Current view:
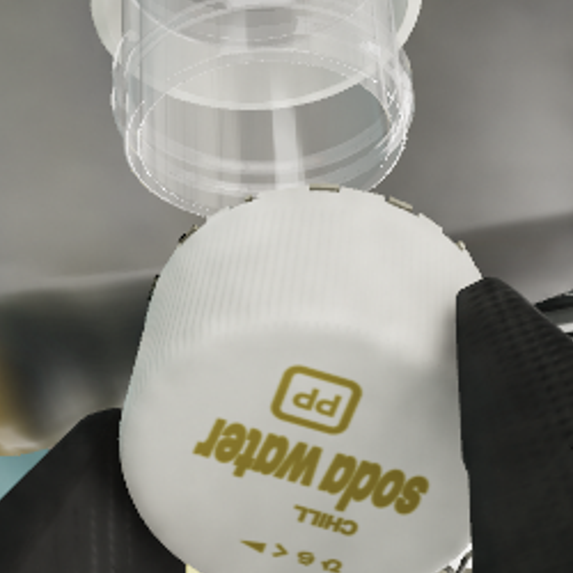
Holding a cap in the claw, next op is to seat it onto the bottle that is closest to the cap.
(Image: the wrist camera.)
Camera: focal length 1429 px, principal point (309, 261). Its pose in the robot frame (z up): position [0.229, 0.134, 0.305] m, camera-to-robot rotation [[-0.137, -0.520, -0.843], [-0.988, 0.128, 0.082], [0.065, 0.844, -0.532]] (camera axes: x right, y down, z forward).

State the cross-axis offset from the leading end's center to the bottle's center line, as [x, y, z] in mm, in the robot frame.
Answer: [10.1, 2.7, 0.0]

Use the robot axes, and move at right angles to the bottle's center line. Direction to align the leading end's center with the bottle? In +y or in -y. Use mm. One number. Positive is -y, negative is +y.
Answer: -3

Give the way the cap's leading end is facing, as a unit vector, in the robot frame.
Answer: [-0.43, -0.07, -0.90]

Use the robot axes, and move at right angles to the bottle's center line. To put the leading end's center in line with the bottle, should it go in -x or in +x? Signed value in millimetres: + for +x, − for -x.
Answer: 10

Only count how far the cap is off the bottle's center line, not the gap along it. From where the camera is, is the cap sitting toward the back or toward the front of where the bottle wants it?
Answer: back

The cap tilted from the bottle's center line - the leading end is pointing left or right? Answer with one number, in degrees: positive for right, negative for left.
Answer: 6.5

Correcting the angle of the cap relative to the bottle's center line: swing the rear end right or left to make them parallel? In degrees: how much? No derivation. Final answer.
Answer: Right, 6.5°

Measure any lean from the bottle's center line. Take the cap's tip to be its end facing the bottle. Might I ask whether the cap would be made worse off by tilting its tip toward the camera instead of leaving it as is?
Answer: No

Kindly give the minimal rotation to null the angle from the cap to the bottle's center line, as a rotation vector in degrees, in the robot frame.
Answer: [4, -26, 0]
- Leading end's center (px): (322, 334)
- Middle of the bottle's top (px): (265, 144)
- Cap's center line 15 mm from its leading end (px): (311, 447)
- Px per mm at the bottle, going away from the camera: 7.0
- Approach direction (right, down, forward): [-0.07, -0.84, 0.53]
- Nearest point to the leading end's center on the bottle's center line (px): (274, 279)
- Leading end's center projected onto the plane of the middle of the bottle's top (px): (312, 205)
